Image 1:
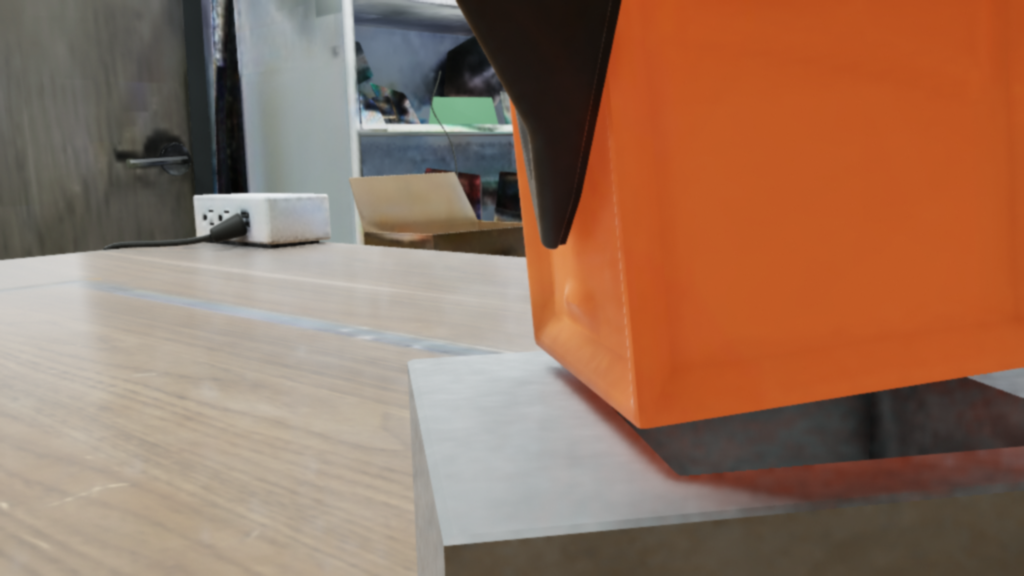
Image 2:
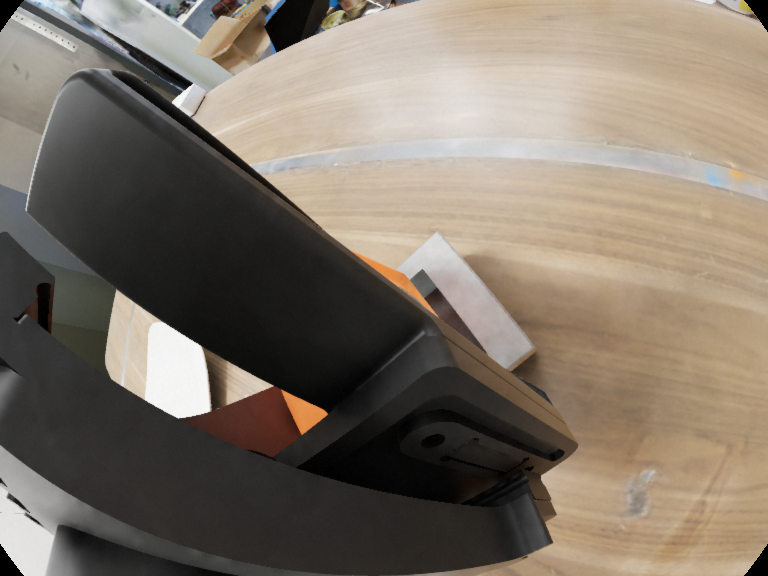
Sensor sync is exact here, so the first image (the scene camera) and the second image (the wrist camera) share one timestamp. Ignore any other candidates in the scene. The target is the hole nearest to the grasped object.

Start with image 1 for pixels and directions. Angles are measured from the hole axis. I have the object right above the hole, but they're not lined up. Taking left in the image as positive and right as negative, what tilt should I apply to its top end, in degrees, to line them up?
-4°

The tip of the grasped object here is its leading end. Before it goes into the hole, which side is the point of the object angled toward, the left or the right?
It's angled toward the right.

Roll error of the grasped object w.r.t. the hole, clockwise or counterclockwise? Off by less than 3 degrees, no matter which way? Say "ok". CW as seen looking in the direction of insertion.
ok

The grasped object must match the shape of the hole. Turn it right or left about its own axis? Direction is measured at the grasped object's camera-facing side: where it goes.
Left

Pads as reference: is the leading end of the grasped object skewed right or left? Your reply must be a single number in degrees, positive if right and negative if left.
0

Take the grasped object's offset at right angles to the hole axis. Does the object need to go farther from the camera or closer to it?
Farther from the camera, by 2.2 mm.
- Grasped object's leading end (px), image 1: [759, 351]
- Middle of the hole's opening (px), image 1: [799, 393]
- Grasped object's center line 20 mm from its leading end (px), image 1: [749, 210]
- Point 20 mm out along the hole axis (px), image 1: [801, 253]
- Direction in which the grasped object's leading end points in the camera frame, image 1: [0.11, 0.99, 0.14]
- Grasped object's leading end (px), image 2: [396, 350]
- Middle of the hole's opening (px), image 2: [411, 344]
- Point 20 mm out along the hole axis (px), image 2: [393, 341]
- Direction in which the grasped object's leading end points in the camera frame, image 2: [0.55, 0.18, 0.82]
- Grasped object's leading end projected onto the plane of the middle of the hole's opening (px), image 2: [402, 350]
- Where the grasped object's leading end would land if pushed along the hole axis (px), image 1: [758, 395]
